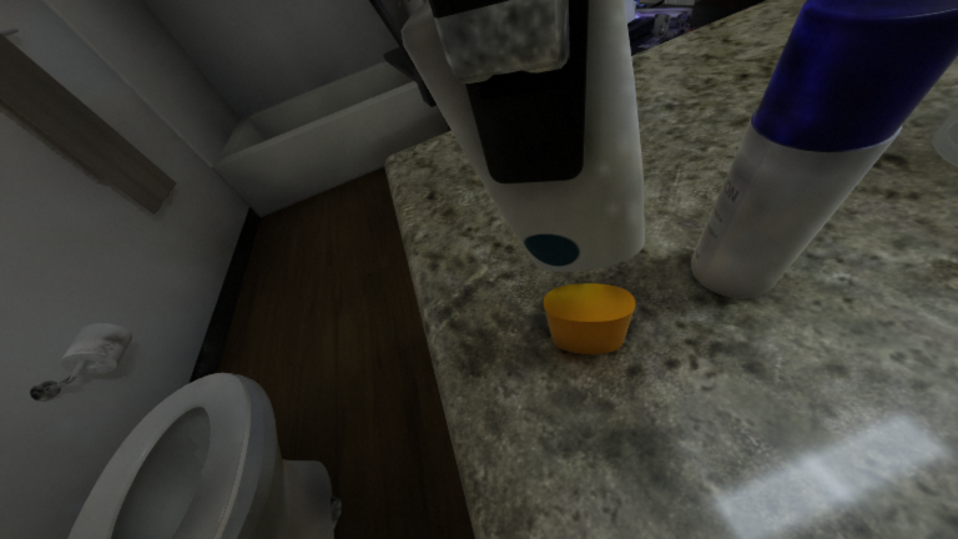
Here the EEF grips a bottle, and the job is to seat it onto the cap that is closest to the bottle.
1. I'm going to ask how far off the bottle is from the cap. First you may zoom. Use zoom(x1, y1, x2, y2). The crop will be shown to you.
zoom(470, 120, 680, 330)
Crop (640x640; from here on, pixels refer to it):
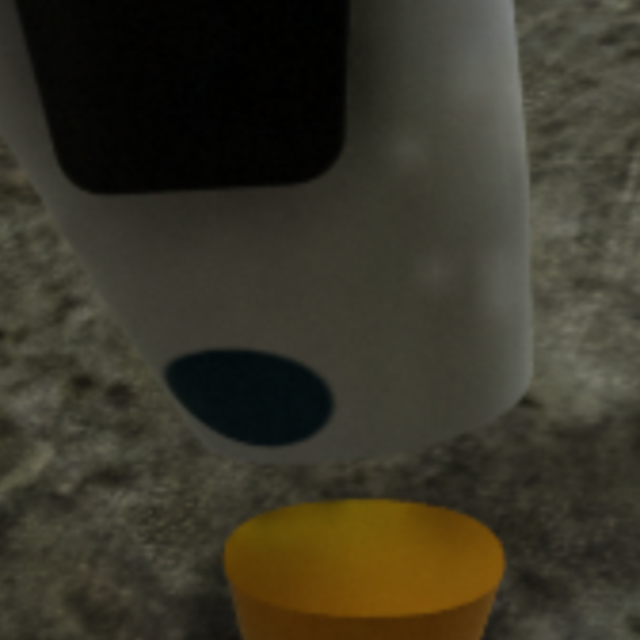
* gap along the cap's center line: 35.9 mm
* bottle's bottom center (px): (348, 390)
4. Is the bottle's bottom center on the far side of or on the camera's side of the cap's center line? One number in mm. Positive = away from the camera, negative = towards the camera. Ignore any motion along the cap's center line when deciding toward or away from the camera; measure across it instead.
-0.4
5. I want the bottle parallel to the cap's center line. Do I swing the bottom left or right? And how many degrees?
left, 12°
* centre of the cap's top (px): (358, 555)
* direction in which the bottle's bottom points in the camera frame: [0.45, 0.57, 0.69]
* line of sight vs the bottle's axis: 41°
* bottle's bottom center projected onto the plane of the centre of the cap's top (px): (346, 557)
